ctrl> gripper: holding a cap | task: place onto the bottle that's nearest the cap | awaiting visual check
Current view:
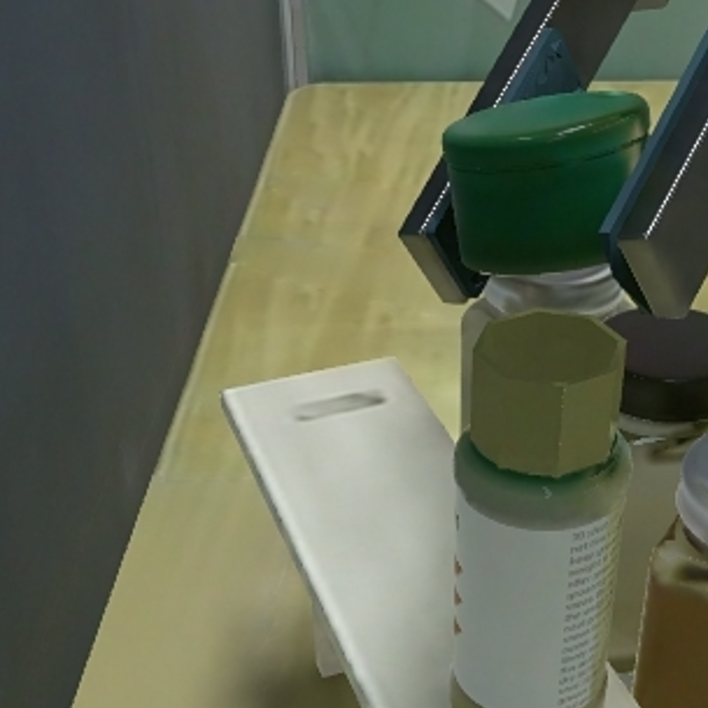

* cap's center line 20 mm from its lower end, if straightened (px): (565, 136)
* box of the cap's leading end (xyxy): [461, 218, 656, 277]
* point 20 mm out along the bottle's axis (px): (556, 246)
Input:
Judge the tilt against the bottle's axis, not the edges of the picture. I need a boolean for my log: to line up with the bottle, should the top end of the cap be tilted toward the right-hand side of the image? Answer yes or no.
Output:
yes
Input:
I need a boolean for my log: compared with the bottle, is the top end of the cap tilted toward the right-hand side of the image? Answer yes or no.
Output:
no
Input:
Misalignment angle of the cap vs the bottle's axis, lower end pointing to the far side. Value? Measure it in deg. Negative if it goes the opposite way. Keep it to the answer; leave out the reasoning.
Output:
-11
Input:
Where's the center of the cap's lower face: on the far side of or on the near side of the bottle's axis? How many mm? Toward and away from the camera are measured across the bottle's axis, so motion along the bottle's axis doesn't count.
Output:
near side, 1 mm
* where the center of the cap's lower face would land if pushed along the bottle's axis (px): (551, 346)
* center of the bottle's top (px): (549, 345)
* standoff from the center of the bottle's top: 20 mm
